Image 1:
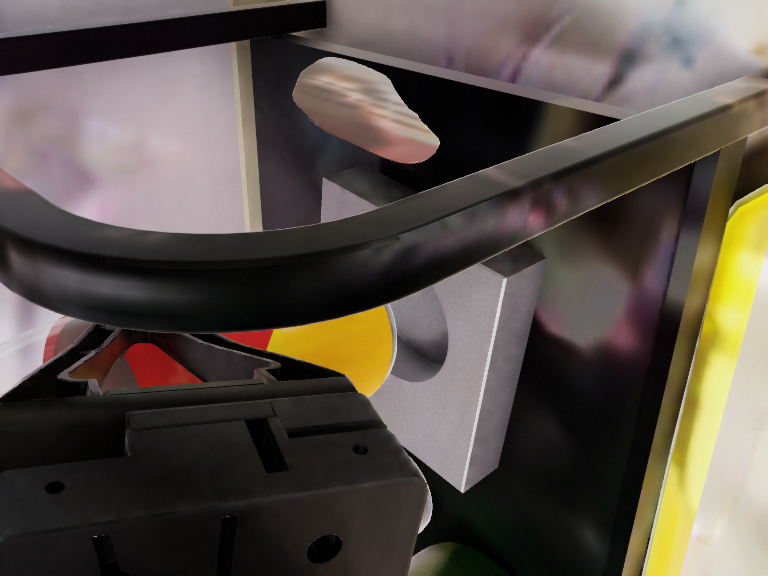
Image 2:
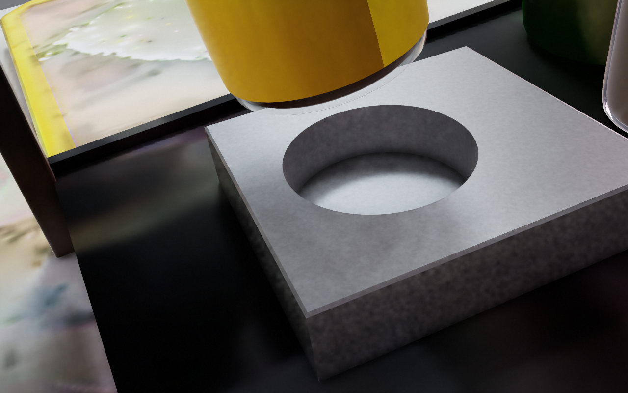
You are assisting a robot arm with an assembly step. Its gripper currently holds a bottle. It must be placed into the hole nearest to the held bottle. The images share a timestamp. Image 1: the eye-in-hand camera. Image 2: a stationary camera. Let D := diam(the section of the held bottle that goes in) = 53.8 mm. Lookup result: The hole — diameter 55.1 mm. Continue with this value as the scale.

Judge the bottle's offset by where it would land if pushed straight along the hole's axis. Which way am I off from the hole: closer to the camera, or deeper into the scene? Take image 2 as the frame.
Closer to the camera.

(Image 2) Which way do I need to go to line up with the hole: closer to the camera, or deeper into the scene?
Deeper into the scene.

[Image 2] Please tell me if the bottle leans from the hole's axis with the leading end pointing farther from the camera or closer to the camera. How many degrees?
0°

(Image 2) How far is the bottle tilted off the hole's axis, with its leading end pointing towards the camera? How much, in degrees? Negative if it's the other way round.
0

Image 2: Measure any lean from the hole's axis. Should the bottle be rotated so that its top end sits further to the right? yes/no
yes
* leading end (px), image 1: (344, 325)
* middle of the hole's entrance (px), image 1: (394, 316)
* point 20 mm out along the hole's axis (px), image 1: (356, 335)
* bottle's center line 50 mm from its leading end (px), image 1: (232, 364)
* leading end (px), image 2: (329, 63)
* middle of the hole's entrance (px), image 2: (378, 152)
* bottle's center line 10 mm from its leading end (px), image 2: (317, 27)
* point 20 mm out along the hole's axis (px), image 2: (373, 89)
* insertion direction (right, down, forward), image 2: [0.13, 0.79, 0.60]
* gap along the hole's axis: 29.4 mm
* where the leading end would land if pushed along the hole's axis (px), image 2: (341, 159)
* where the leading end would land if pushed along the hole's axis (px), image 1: (402, 297)
